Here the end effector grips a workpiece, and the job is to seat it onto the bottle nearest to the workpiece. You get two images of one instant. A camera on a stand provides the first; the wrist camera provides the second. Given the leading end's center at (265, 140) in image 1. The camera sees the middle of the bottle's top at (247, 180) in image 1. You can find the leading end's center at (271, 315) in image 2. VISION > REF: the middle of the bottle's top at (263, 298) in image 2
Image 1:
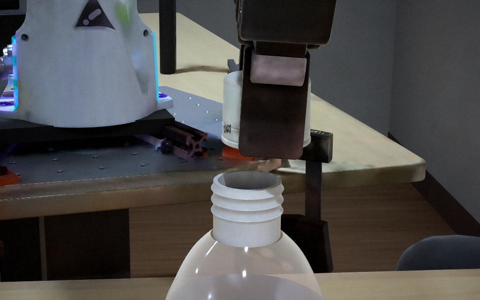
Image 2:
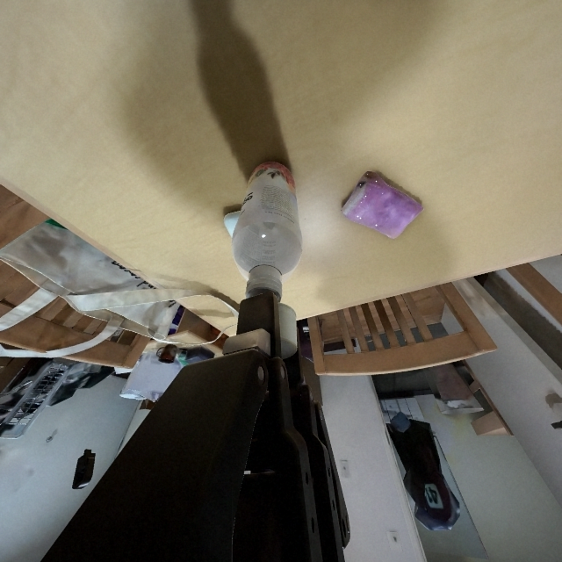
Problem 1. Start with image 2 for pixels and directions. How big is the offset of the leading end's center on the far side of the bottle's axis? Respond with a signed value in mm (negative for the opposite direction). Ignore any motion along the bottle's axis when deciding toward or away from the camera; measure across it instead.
-2
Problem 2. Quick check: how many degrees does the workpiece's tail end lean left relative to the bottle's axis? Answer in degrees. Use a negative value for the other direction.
0
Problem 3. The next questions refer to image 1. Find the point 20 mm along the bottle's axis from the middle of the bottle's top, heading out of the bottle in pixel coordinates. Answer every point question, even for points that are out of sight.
(248, 127)
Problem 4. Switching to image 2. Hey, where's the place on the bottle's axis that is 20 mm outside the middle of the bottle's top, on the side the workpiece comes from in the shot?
(261, 323)
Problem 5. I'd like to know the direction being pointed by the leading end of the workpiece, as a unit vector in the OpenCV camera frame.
[0.00, -0.73, 0.68]
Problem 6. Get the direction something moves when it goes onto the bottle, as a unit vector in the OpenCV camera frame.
[0.00, -0.74, 0.68]
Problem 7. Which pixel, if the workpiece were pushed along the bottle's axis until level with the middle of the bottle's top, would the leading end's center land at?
(272, 297)
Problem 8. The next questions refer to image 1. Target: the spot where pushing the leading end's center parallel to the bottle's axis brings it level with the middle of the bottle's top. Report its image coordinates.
(265, 181)
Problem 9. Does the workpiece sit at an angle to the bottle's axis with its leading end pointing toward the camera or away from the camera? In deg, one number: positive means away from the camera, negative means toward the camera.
0
